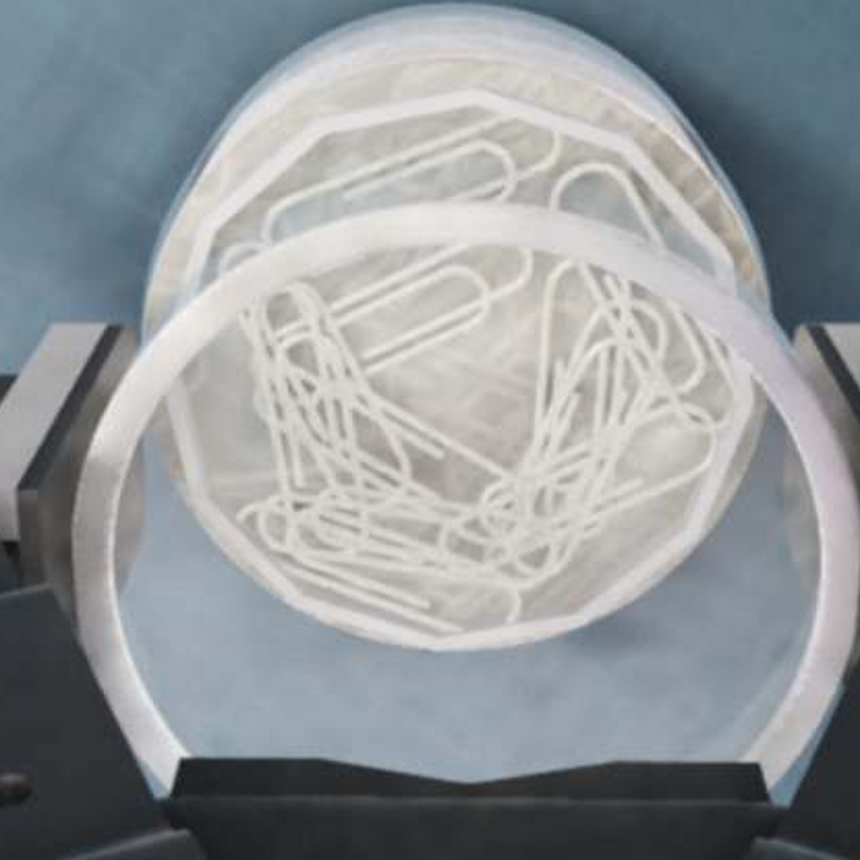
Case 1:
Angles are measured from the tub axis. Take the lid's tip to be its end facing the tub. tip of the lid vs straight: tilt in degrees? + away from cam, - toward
-2°
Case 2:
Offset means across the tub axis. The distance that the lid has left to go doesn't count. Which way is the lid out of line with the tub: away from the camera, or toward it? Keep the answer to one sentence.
It is out of line away from the camera.
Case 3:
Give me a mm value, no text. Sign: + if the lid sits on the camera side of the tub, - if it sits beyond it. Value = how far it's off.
-6.2
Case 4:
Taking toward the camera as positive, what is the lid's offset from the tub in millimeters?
-6.2 mm
